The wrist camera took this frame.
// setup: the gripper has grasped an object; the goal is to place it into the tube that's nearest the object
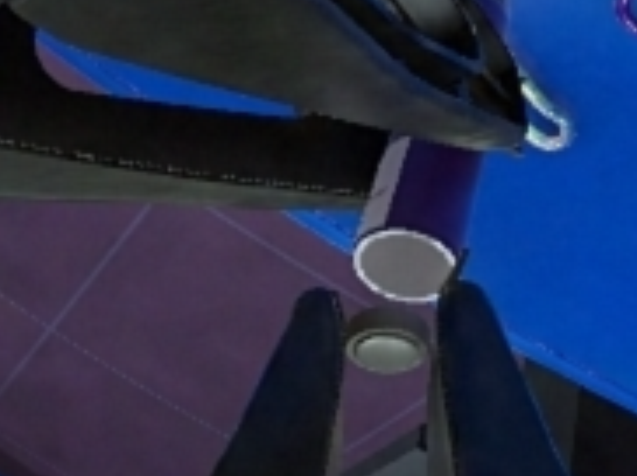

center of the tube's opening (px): (405, 266)
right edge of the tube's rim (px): (451, 278)
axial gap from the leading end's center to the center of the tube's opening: 11.5 mm
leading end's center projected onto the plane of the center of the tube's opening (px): (409, 254)
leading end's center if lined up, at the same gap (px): (383, 341)
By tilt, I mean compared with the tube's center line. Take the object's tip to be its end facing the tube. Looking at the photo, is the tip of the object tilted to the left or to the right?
To the left.
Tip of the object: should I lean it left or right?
Right.
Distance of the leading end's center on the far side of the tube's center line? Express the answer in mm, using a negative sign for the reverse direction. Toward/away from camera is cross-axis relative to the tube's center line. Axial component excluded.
-2.3
